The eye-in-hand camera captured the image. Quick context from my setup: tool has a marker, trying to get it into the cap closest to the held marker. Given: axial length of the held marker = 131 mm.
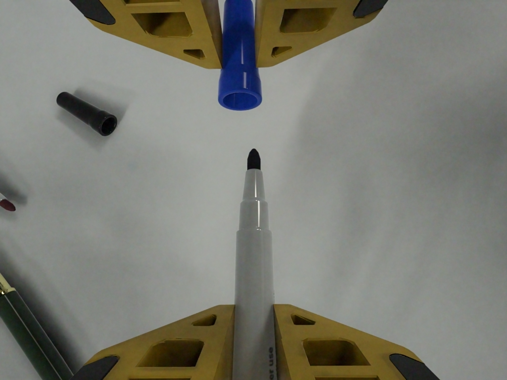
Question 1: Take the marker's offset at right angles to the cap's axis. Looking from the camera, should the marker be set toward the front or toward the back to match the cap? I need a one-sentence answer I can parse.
It should be set toward the front.
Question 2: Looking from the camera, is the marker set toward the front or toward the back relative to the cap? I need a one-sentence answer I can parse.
It is set toward the back.
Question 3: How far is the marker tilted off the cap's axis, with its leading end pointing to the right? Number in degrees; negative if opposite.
1
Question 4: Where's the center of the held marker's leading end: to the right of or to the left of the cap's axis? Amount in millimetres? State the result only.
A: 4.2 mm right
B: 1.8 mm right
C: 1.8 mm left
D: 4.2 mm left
A
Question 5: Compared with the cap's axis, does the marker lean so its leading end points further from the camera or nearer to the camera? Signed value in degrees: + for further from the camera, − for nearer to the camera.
9
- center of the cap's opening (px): (240, 101)
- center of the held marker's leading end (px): (253, 149)
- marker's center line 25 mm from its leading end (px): (254, 219)
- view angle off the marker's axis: 62°
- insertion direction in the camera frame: [-0.02, -0.98, 0.20]
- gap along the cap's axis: 11.6 mm
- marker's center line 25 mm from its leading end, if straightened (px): (255, 221)
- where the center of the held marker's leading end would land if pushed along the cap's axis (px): (253, 117)
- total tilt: 9°
